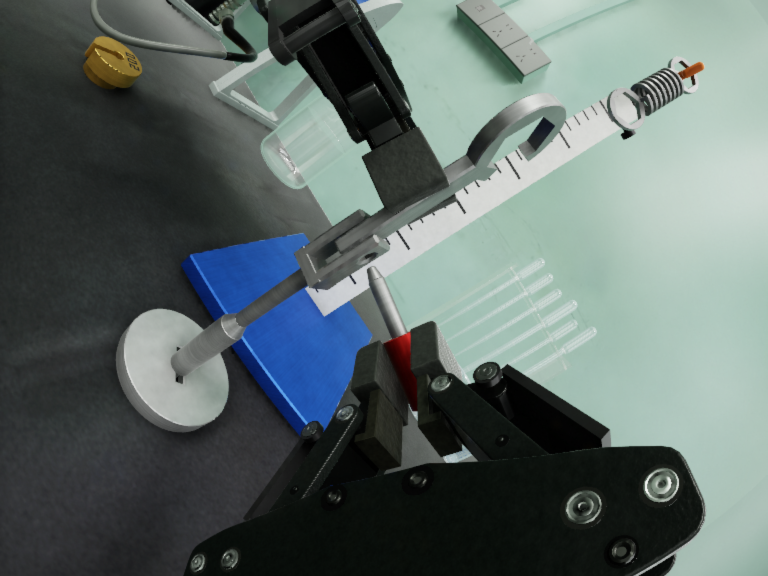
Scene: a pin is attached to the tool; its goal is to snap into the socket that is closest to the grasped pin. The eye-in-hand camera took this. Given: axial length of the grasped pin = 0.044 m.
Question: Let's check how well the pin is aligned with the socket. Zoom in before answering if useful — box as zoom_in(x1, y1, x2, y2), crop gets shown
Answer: zoom_in(310, 210, 460, 360)
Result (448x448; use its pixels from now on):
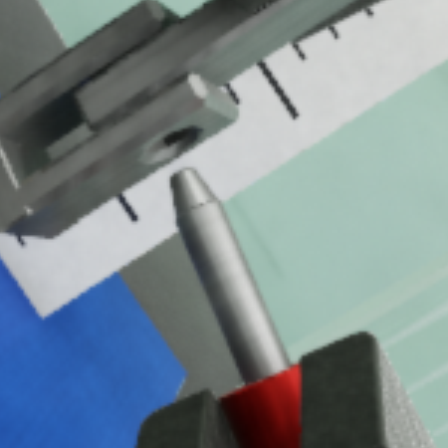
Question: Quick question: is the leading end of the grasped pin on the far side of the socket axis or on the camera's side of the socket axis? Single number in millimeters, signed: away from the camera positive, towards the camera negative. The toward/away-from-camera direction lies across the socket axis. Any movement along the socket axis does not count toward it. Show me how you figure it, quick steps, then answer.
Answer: Leading end at [181, 171], socket at [170, 144]
Gap along the axis ≈ 3.8 mm
Pushed straight in, it lands at [164, 139]
Its miss has a component of 7.7 px towards the camera
Scale that way ≈ 3.05 px/mm
Offset = 7.7 / 3.05 = 2.5 mm
Answer: -2.5
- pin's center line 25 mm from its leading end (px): [282, 406]
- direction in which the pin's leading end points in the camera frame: [-0.39, -0.91, 0.12]
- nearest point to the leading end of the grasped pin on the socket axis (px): [187, 176]
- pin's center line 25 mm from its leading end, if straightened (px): [300, 398]
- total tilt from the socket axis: 7 deg
